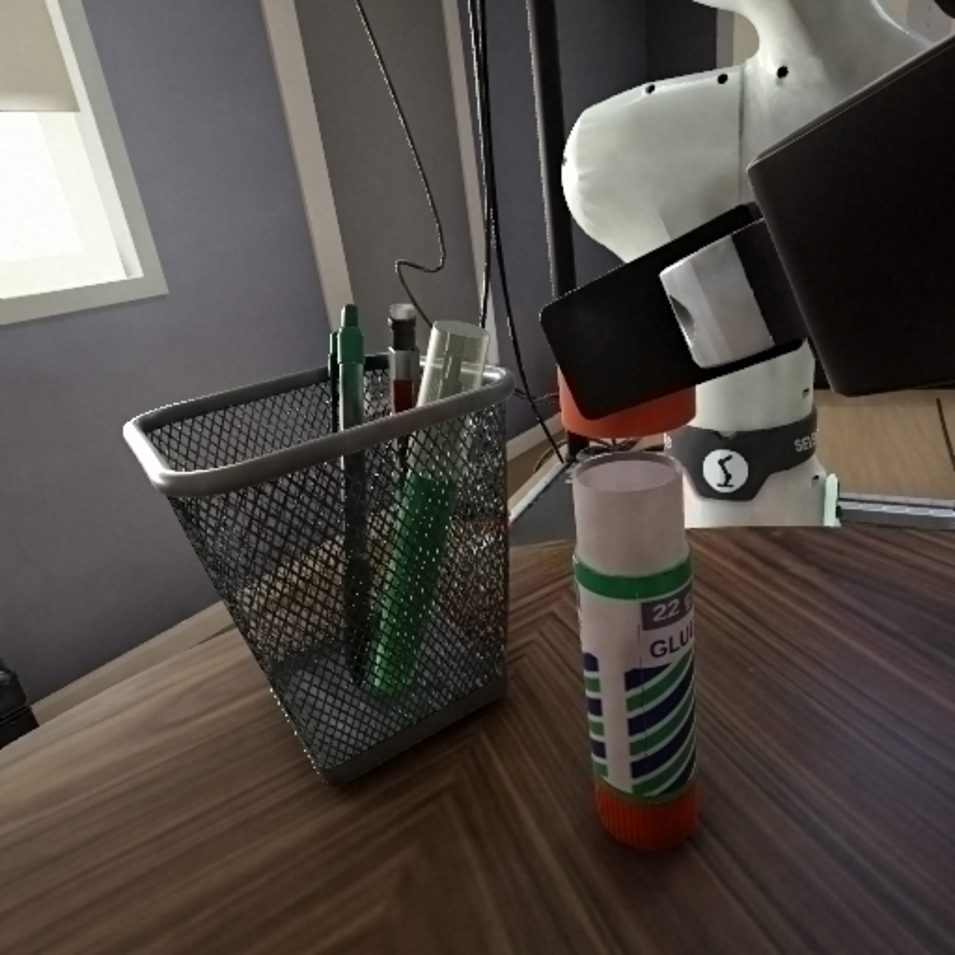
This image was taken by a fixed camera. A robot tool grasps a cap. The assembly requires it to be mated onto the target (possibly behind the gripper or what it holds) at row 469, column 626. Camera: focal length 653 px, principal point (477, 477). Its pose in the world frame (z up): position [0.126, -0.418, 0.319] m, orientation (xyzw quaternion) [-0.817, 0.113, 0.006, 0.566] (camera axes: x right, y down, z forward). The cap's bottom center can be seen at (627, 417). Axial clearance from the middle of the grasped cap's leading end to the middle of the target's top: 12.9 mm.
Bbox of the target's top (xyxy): [571, 450, 682, 491]
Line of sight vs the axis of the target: 68.3°
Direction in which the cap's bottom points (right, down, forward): [0.14, 0.92, 0.36]

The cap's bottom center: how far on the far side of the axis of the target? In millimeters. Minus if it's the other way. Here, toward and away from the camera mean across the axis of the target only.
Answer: -4

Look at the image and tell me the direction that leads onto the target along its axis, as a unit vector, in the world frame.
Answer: [0.00, 0.00, -1.00]

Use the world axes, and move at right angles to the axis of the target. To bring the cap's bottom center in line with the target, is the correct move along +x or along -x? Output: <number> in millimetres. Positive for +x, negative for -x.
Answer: 1

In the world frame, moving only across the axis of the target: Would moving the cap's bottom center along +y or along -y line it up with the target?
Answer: +y

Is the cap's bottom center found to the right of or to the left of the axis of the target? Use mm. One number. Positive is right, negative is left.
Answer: 1

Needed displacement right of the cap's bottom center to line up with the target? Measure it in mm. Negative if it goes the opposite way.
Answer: -1

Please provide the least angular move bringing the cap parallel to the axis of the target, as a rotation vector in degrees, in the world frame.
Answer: [0, 0, 0]
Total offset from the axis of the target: 4 mm
